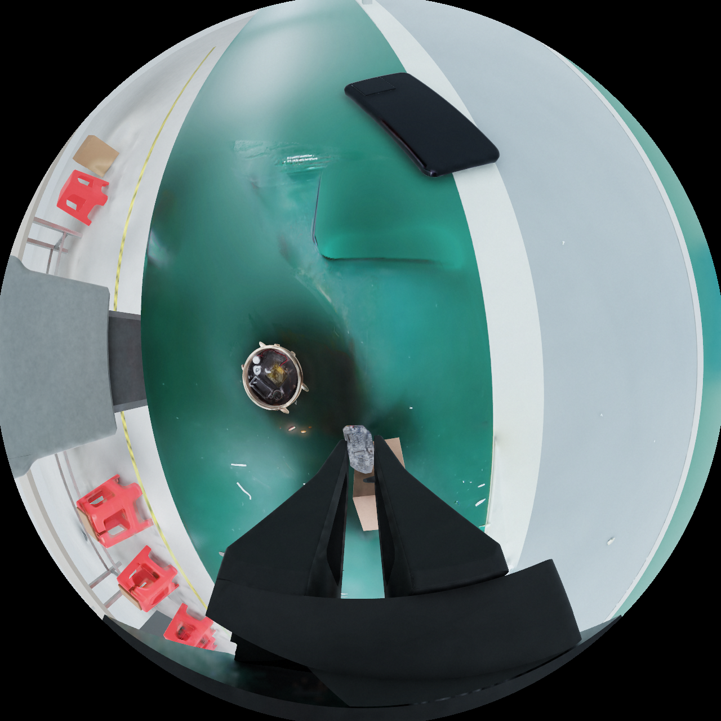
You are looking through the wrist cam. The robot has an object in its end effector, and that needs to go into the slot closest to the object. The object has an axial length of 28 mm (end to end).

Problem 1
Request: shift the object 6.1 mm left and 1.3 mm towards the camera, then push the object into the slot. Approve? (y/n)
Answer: No. That move goes the wrong way. Move the object 6.1 mm right and 1.3 mm towards the camera. Then slide it straight in.

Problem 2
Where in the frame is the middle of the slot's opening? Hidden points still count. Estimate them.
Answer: (381, 478)

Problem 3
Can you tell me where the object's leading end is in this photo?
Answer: (366, 472)

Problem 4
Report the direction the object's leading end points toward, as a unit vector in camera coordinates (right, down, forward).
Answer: [0.20, 0.93, 0.30]

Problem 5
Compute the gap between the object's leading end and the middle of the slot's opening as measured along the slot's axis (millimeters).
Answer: 4.5 mm

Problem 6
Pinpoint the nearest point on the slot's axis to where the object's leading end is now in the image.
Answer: (380, 471)
